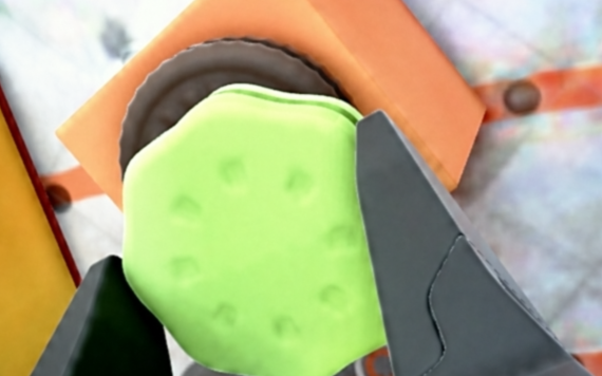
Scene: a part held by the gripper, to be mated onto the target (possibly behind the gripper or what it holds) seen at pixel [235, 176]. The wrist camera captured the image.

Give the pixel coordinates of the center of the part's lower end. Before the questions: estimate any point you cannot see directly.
(277,229)
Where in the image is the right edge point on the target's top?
(361,188)
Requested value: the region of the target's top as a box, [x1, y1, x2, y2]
[117, 48, 360, 292]
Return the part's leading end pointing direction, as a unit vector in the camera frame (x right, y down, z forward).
[0.24, -0.37, 0.90]
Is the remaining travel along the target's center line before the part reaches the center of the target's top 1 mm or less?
No
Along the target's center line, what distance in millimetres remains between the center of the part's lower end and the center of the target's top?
25.3 mm
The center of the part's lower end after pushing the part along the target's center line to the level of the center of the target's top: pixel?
(319,176)
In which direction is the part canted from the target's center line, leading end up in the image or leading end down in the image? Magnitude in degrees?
0°
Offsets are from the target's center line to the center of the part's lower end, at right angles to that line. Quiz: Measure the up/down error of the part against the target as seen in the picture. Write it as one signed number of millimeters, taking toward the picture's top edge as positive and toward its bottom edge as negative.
+1.5 mm
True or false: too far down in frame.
False
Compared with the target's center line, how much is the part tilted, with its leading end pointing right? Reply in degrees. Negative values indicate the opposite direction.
-1
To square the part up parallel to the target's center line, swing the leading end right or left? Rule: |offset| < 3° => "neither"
neither
